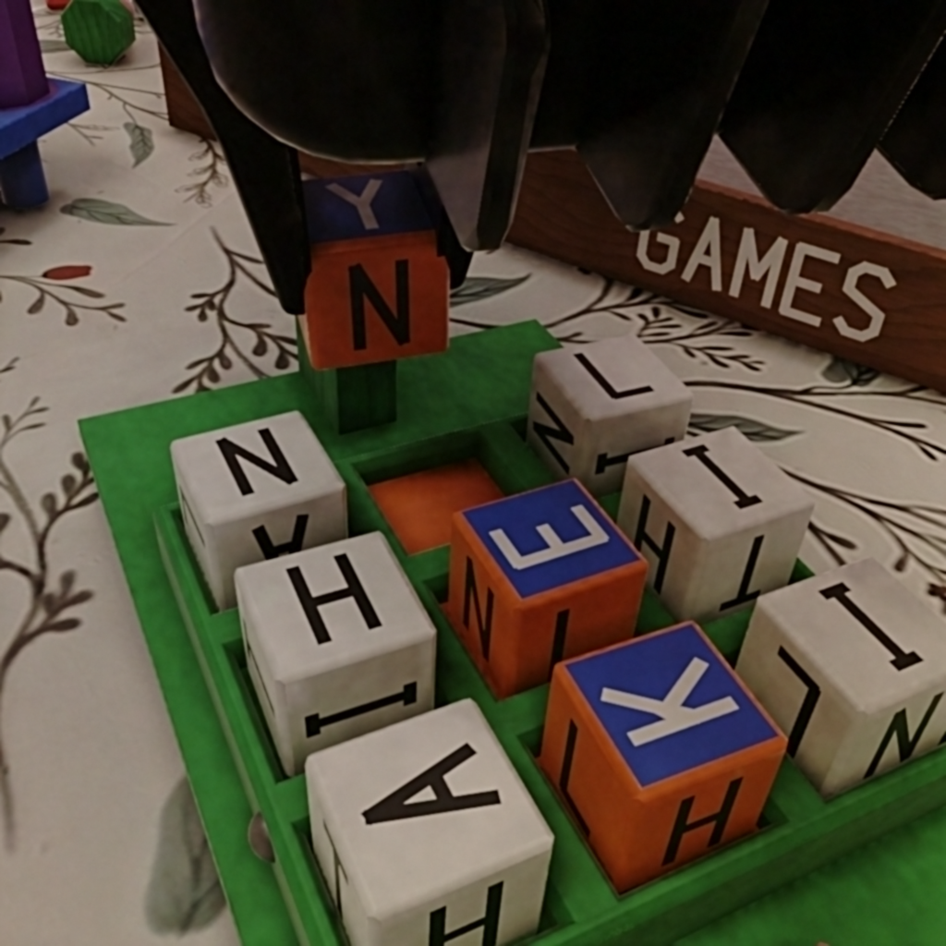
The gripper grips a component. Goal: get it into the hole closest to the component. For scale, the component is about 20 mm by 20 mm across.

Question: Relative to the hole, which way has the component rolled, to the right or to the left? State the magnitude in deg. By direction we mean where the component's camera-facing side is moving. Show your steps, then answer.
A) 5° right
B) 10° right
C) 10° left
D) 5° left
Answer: Across its bottom, its midline runs from (302, 335) to (433, 317)
Matched to the hole, that would run from (305, 342) to (429, 311)
So it's rolled about 10° to the left
=> C
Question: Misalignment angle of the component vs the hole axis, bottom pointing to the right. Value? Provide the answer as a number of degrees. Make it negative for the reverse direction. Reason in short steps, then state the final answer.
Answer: Bottom at (368, 326)
20 mm back along its center line: (362, 204)
If it were straight, that would be at (365, 201)
The difference has a component of 3.2 px to the left
At about 7.33 px/mm, that's 3.2 / 7.33 = 0.4 mm
Its top leans asin(0.4 / 20) = 1° that way, so its bottom points to the right
=> +1
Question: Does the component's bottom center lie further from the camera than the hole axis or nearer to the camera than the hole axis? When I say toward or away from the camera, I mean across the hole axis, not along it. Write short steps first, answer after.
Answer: Bottom at (368, 326), hole at (445, 487)
Gap along the axis ≈ 25.8 mm
Pushed straight in, it lands at (371, 460)
Its miss has a component of 26.5 px further from the camera
Scale that way ≈ 3.9 px/mm
Offset = 26.5 / 3.9 = 6.8 mm
=> further
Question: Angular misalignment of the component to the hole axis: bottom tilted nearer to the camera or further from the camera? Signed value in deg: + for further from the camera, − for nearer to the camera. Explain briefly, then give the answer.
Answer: Bottom at (368, 326)
20 mm back along its center line: (362, 204)
If it were straight, that would be at (365, 201)
The difference has a component of 3.1 px nearer to the camera
At about 3.18 px/mm, that's 3.1 / 3.18 = 1.0 mm
Its top leans asin(1.0 / 20) = 3° that way, so its bottom points further from the camera
=> +3
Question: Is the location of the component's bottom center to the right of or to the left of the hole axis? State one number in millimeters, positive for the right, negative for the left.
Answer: -12.1
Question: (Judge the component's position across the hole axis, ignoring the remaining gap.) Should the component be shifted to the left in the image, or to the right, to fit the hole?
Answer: It should be shifted to the right.
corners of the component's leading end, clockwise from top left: (292, 299), (418, 283), (450, 355), (313, 375)
